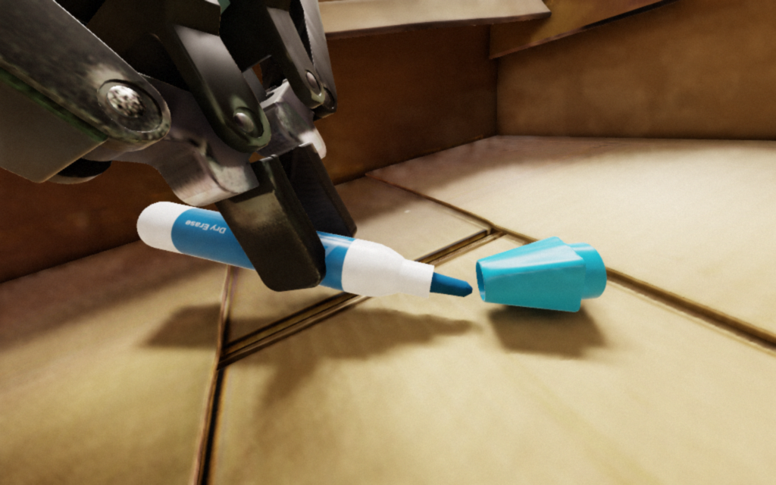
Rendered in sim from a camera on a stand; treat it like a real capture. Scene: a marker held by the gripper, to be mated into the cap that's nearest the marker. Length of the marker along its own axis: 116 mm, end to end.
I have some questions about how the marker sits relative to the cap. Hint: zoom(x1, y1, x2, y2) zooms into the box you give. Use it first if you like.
zoom(380, 220, 530, 370)
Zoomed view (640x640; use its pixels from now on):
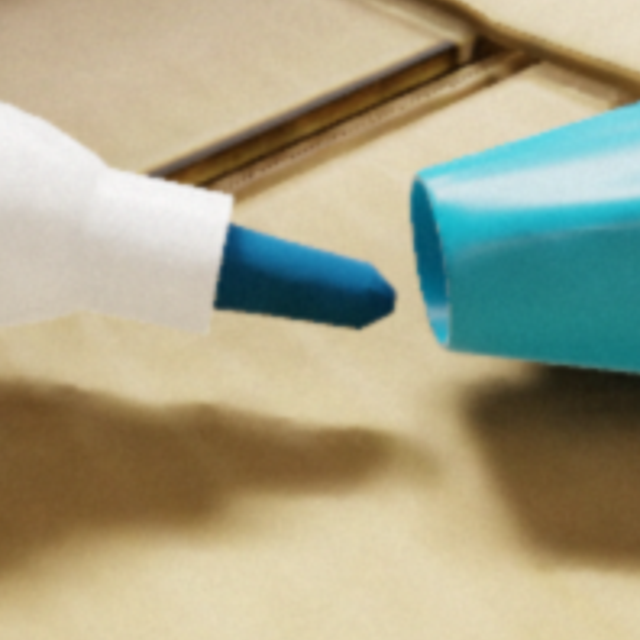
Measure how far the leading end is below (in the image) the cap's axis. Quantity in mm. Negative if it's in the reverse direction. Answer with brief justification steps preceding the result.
Leading end at (394, 302), cap at (429, 260)
Gap along the axis ≈ 2.5 mm
Pushed straight in, it lands at (431, 298)
Its miss has a component of 38.4 px down in the image
Scale that way ≈ 15.0 px/mm
Offset = 38.4 / 15.0 = 2.6 mm
Final answer: 2.6
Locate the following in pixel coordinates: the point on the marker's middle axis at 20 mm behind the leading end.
(110, 242)
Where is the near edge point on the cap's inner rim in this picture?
(443, 257)
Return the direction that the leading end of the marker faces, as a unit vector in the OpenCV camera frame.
[0.96, 0.18, -0.21]
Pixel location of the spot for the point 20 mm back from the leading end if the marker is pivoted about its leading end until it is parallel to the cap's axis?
(106, 329)
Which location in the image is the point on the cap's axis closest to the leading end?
(391, 264)
